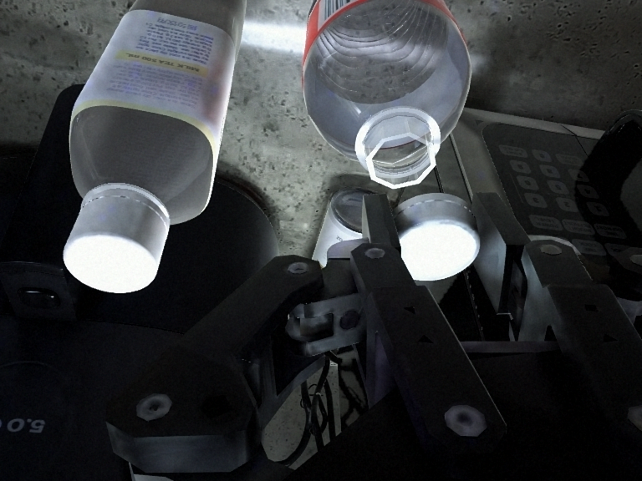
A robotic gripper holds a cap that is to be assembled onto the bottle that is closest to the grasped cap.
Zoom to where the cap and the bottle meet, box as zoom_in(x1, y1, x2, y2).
zoom_in(320, 100, 500, 280)
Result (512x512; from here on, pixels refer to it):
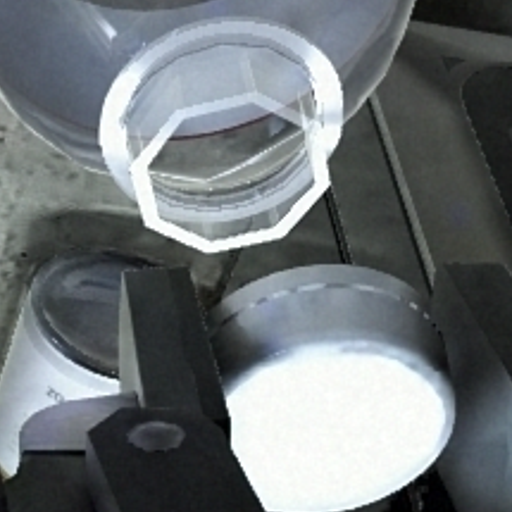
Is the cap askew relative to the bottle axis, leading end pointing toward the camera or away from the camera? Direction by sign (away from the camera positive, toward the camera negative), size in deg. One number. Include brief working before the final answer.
If it were straight, the cap would be seen about 46° from end-on
It's seen about 46° from end-on
Its tail end leans 46 - 46 = 0°
So: 0
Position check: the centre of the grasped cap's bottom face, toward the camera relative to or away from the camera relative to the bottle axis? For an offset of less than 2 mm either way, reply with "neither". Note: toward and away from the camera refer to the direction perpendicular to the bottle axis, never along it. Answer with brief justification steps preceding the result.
Leading end at (309, 359), bottle at (232, 176)
Gap along the axis ≈ 20.4 mm
Pushed straight on, it lands at (280, 240)
Its miss has a component of 73.4 px away from the camera
Scale that way ≈ 6.59 px/mm
Offset = 73.4 / 6.59 = 11.1 mm
So: away
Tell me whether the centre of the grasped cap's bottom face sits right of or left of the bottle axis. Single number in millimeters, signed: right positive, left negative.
3.8
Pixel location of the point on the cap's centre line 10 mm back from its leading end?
(323, 425)
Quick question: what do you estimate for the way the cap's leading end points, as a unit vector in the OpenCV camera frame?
[-0.01, -0.72, 0.70]
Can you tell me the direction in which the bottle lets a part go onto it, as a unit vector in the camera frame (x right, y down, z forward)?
[-0.02, -0.72, 0.70]
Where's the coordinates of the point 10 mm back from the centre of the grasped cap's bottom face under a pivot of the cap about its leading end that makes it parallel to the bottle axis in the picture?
(325, 426)
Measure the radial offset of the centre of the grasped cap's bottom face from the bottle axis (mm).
11.8 mm
